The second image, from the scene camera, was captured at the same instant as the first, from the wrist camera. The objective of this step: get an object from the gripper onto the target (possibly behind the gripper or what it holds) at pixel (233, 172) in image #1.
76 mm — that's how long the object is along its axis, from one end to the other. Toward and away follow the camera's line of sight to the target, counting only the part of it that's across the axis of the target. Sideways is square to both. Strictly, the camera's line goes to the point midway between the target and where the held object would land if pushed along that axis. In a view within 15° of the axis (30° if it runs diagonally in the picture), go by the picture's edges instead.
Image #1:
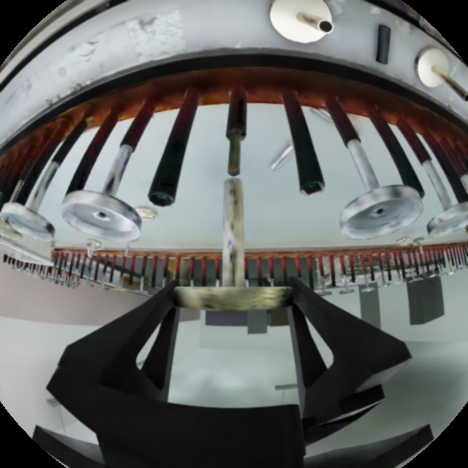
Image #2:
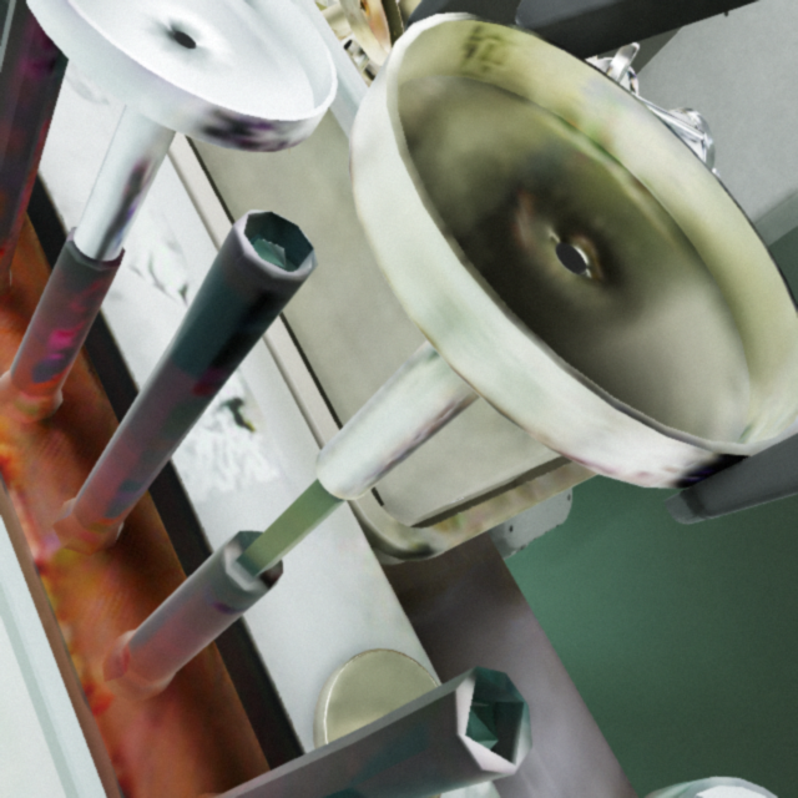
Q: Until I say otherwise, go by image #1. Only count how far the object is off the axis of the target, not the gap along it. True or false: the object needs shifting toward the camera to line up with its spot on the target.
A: True
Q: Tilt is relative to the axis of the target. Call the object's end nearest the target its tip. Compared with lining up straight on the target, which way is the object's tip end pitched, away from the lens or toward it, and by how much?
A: Toward the lens, 6°
